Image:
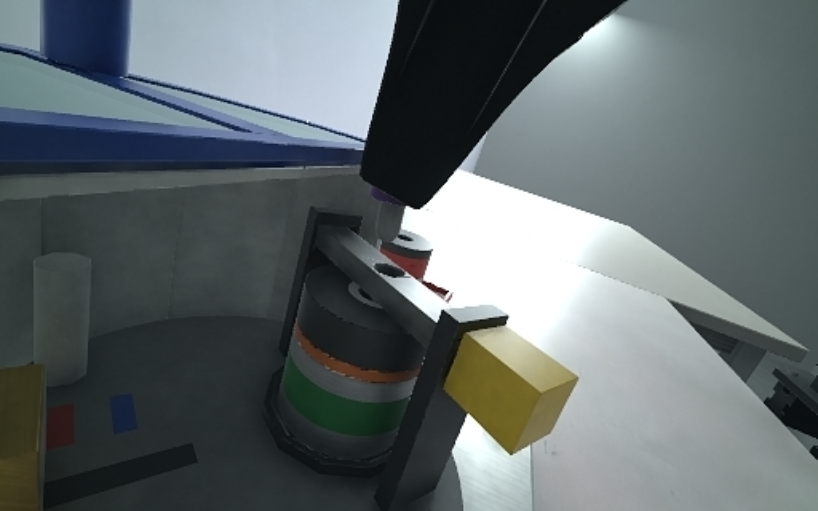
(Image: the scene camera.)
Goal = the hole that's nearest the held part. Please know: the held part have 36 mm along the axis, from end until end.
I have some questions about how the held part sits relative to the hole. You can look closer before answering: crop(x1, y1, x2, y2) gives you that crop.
crop(310, 170, 470, 330)
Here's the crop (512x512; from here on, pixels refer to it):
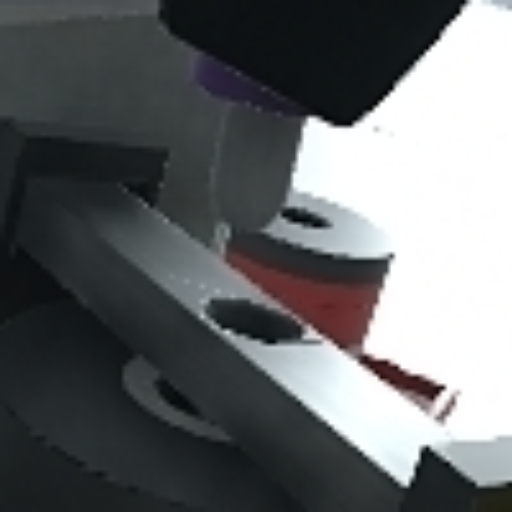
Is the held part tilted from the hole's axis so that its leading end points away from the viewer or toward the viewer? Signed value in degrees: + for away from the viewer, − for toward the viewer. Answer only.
-1
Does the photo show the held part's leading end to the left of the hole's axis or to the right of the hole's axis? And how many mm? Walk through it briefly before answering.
Leading end at (241, 223), hole at (253, 320)
Gap along the axis ≈ 10.3 mm
Pushed straight in, it lands at (216, 308)
Its miss has a component of 38.9 px to the left
Scale that way ≈ 9.13 px/mm
Offset = 38.9 / 9.13 = 4.3 mm
Answer: 4.3 mm left
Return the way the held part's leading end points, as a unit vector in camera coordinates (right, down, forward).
[-0.22, 0.93, 0.30]
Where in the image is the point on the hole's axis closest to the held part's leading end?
(280, 235)
